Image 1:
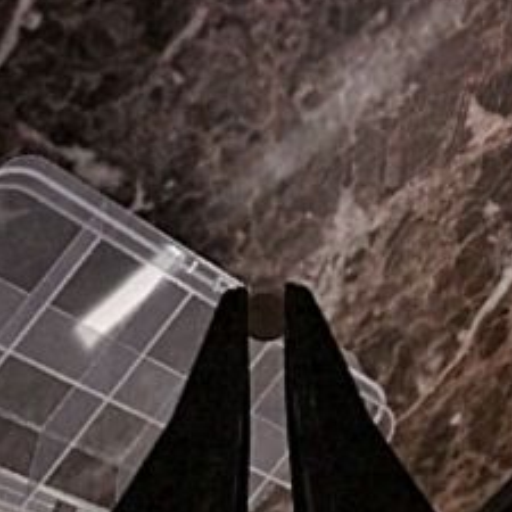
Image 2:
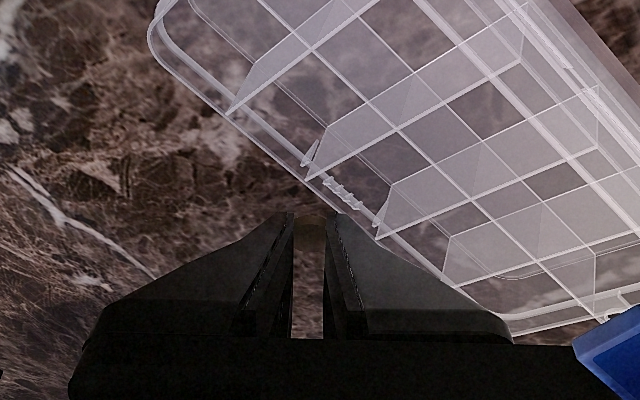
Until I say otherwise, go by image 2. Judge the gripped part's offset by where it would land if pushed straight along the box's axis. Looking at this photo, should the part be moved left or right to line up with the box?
It should be moved right.
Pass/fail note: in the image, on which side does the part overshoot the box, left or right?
Left
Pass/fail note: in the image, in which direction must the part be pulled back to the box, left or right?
Right
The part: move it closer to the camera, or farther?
Closer
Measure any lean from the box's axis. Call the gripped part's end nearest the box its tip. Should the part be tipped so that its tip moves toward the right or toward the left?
Its tip should move toward the right.
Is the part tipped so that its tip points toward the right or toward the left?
Its tip points toward the left.
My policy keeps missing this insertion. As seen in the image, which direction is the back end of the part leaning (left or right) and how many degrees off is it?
Right, 15 degrees
